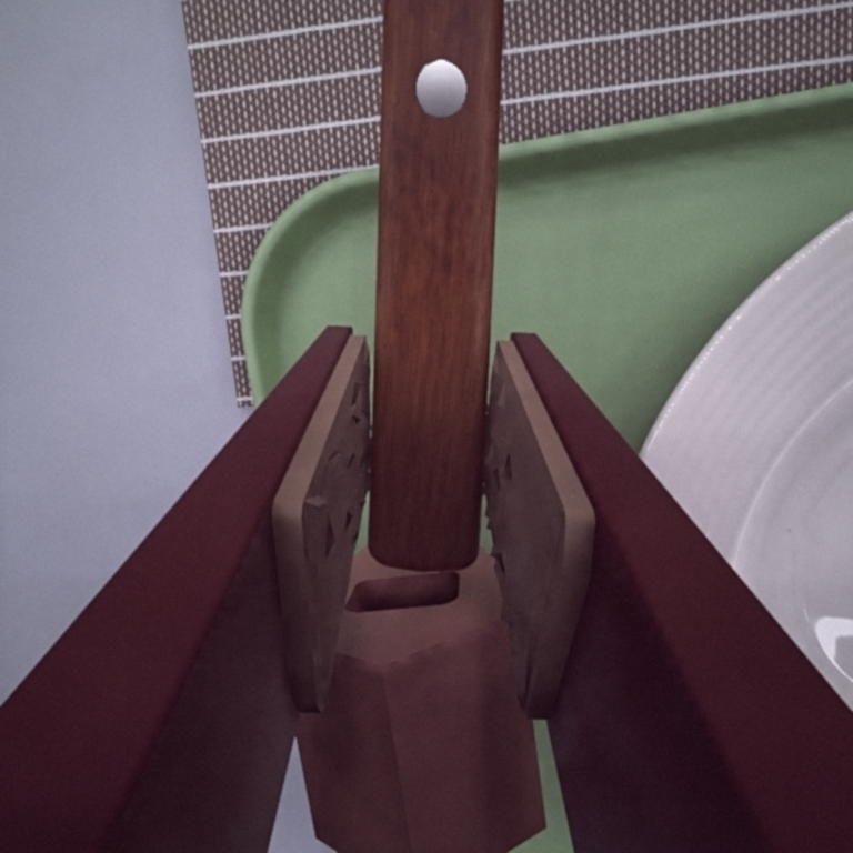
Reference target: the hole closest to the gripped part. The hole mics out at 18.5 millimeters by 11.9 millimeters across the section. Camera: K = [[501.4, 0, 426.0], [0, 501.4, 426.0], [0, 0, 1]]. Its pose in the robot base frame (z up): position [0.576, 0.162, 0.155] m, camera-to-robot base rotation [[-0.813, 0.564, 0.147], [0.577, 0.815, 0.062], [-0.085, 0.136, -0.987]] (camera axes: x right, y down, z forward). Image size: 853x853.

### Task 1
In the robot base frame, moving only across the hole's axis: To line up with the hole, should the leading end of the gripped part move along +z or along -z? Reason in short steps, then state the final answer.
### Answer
Move right ≈ -3.9 mm, along [-0.88, 0.45, -0.17]
Move to the far side ≈ 4.5 mm, along [0.16, -0.08, -0.98]
z: -3.9 × -0.17 + 4.5 × -0.98 = -3.7 mm
Answer: -z
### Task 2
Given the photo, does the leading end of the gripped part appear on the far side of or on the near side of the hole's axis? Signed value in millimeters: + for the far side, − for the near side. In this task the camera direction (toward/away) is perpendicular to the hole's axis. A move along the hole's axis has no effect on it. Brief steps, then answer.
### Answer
Leading end at x=423, y=561, hole at x=403, y=591
Gap along the axis ≈ 6.2 mm
Pushed straight in, it lands at x=429, y=599
Its miss has a component of 12.6 px to the near side
Scale that way ≈ 2.8 px/mm
Offset = 12.6 / 2.8 = 4.5 mm
Answer: -4.5
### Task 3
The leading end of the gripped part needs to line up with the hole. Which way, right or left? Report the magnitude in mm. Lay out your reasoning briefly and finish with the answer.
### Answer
Leading end at x=423, y=561, hole at x=403, y=591
Gap along the axis ≈ 6.2 mm
Pushed straight in, it lands at x=429, y=599
Its miss has a component of 24.1 px right
Scale that way ≈ 6.25 px/mm
Offset = 24.1 / 6.25 = 3.9 mm
Answer: 3.9 mm left
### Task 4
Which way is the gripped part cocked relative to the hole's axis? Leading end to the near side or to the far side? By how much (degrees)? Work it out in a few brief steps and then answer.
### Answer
If it were straight, the gripped part would be seen about 68° from end-on
It's seen about 61° from end-on
Its back end leans 68 - 61 = 7° to the near side, so its leading end points to the far side
Answer: 7° to the far side
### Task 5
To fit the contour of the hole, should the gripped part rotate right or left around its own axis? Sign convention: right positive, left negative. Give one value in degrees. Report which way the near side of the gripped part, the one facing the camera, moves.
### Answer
-4
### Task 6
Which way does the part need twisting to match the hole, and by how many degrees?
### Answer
Clockwise, 4°
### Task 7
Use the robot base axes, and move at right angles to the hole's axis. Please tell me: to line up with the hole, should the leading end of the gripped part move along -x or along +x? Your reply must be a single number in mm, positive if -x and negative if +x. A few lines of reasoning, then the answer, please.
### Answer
Move right ≈ -3.9 mm, along [-0.88, 0.45, -0.17]
Move to the far side ≈ 4.5 mm, along [0.16, -0.08, -0.98]
x: -3.9 × -0.88 + 4.5 × 0.16 = 4.2 mm
Answer: -4.2
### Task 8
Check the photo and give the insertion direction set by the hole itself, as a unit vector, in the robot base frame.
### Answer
[0.45, 0.89, 0.00]
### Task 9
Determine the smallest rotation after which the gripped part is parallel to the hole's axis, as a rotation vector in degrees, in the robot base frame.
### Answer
[6, -3, 11]
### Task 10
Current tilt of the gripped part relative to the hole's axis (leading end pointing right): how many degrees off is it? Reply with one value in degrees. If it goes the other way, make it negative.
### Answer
-9
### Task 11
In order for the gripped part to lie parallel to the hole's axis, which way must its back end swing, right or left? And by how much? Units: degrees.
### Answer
9° left
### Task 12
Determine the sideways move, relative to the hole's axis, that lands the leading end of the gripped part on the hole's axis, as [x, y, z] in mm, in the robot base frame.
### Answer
[4.1, -2.1, -3.8]
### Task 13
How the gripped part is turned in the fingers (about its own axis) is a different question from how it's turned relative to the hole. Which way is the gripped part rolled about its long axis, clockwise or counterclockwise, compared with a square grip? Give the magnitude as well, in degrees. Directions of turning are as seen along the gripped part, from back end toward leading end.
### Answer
1° clockwise
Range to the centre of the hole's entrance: 8.7 cm
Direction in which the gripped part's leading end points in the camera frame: [-0.03, 0.97, 0.25]
